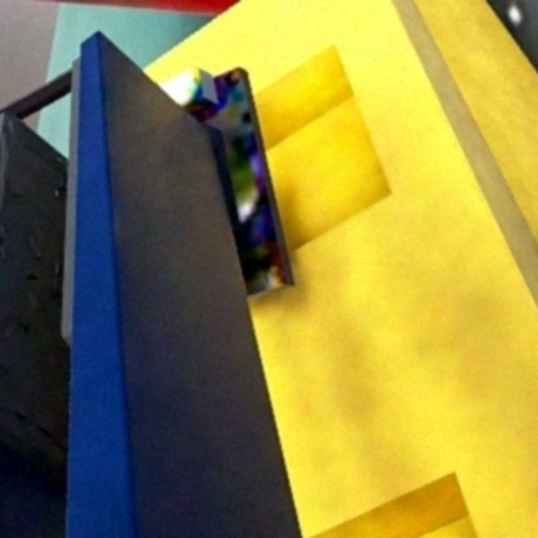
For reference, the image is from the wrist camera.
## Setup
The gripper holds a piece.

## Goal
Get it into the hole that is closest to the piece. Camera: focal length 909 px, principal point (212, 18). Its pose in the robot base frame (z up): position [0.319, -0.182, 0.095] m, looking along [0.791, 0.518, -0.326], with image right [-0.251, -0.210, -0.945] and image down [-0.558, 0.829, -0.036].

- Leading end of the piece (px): (176, 206)
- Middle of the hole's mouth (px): (277, 163)
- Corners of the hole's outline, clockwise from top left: (187, 139), (334, 41), (392, 193), (215, 297)
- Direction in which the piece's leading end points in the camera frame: [0.51, 0.33, 0.79]
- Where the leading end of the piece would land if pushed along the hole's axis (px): (236, 246)
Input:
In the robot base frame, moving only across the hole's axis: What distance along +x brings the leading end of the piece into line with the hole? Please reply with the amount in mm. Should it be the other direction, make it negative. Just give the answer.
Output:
10.3
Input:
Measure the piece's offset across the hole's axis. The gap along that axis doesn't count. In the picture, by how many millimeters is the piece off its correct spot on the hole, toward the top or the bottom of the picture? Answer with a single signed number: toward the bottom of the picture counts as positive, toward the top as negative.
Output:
+17.1 mm
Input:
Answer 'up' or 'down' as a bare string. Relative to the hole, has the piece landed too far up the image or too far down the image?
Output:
down
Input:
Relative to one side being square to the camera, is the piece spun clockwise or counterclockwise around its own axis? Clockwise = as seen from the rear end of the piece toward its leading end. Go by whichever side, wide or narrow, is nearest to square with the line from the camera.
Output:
Counterclockwise
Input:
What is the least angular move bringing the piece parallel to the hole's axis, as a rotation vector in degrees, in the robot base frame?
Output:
[0, 14, 11]
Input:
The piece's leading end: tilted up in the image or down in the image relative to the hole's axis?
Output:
Up
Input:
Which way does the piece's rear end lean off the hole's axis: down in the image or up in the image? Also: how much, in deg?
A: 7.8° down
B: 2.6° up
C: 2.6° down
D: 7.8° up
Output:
A
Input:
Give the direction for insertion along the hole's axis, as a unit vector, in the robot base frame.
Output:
[0.00, 0.62, -0.79]
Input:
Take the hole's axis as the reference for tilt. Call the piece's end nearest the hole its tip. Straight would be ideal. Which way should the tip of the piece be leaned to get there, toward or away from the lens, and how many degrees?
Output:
Toward the lens, 16.6°
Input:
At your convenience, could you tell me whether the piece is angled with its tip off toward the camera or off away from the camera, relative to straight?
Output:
Away
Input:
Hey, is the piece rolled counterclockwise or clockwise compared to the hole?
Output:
Clockwise
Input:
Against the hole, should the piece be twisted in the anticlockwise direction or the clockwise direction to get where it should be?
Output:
anticlockwise
